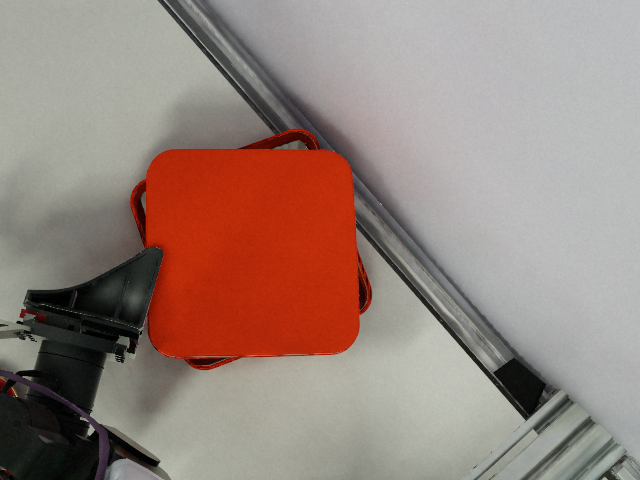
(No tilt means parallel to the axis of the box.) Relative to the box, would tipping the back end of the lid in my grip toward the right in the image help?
No
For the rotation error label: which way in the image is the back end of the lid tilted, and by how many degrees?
Right, 6°
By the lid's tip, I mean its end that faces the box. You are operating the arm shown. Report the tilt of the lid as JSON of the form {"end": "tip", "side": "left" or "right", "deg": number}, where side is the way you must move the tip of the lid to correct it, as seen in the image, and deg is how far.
{"end": "tip", "side": "right", "deg": 6}
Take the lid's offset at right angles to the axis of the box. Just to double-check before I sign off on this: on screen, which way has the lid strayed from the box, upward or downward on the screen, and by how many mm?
Downward, 8 mm
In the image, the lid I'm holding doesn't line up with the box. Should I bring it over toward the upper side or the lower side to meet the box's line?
upper
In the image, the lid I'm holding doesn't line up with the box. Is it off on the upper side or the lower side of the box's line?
lower
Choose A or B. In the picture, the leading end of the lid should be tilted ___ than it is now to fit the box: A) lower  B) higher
B
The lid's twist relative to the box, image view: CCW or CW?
CW
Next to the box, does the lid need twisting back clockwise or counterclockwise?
counterclockwise
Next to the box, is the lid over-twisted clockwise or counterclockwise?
clockwise
